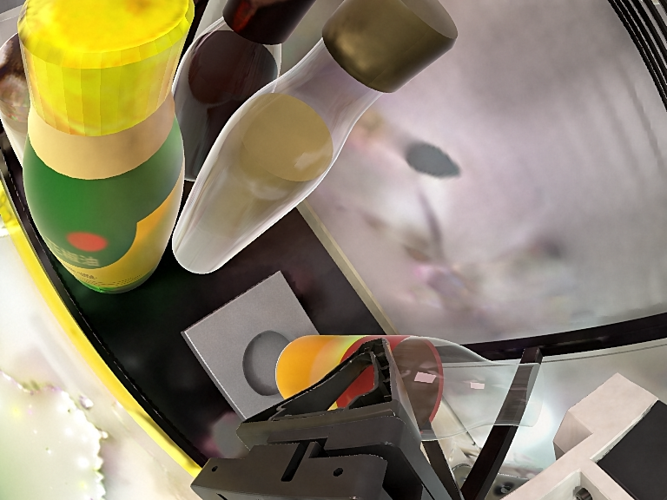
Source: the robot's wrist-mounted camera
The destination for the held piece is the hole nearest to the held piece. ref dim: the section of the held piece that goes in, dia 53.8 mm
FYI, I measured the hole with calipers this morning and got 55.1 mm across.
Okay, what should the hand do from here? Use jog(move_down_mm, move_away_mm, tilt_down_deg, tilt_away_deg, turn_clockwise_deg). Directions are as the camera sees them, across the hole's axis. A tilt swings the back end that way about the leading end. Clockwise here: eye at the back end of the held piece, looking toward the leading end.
jog(-3.3, -8.9, -2, -7, 0)
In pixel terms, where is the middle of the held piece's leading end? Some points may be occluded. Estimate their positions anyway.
[305, 372]
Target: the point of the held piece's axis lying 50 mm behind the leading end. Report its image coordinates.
[353, 380]
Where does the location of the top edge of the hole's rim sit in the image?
[280, 329]
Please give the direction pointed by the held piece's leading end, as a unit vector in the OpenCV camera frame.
[-0.63, 0.18, 0.75]
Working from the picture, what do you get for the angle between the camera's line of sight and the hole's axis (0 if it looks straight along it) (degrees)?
24 deg
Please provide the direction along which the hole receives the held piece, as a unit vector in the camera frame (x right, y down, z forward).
[-0.55, 0.25, 0.80]
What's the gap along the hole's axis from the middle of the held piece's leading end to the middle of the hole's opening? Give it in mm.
31.9 mm
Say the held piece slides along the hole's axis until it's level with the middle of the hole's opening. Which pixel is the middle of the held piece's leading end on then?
[286, 369]
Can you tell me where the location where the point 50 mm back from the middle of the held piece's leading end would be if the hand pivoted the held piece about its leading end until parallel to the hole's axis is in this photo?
[346, 376]
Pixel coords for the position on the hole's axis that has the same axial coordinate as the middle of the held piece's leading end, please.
[294, 366]
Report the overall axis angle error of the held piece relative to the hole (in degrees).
7 deg
